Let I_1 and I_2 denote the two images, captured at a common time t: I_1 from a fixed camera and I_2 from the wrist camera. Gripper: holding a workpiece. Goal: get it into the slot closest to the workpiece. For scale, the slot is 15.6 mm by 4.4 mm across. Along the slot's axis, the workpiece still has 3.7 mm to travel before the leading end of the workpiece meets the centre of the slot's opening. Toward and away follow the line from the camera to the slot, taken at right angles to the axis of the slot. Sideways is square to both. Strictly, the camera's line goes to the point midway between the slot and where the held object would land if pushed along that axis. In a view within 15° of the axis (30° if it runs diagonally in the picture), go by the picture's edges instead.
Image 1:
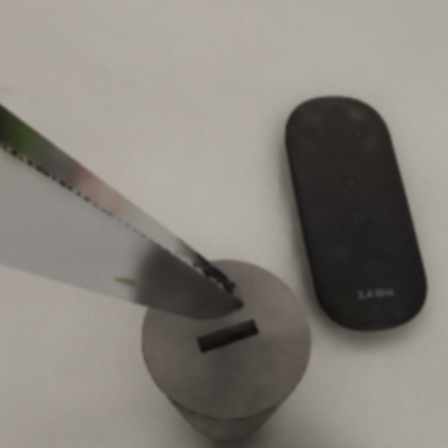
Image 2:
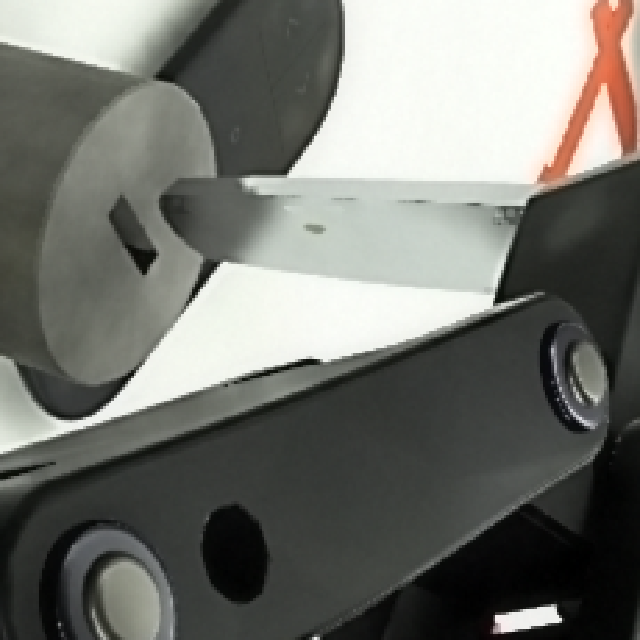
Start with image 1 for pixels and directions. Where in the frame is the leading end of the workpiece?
[226, 308]

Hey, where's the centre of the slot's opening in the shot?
[227, 335]

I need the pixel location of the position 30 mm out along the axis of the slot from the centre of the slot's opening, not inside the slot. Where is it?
[229, 259]

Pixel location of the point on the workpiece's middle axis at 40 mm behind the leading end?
[101, 251]

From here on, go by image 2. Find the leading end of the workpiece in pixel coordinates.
[177, 217]

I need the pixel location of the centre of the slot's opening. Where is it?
[133, 236]

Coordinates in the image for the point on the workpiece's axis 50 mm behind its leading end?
[415, 233]

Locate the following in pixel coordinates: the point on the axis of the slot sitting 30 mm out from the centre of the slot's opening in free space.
[328, 290]

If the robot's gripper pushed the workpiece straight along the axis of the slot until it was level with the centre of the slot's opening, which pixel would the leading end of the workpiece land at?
[155, 211]

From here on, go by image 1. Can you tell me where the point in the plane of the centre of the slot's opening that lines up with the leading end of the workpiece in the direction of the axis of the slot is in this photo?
[226, 315]

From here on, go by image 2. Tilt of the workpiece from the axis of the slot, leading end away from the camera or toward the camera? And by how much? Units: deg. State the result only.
away, 28 deg

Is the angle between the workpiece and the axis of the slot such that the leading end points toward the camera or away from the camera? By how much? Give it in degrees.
away, 28 deg

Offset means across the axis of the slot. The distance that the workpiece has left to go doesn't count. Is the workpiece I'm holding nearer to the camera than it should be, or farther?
It's farther than it should be.

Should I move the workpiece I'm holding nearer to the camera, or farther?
I should move it nearer.

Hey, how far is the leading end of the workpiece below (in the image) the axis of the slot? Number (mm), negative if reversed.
-4

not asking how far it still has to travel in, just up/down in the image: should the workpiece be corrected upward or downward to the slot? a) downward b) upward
a

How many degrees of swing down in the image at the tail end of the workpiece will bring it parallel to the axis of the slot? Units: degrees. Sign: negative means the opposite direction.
6

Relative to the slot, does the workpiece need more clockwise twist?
No.

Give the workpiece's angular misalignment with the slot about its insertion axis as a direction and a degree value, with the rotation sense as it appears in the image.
clockwise 9 deg

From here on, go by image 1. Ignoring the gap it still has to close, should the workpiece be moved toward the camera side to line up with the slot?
Yes
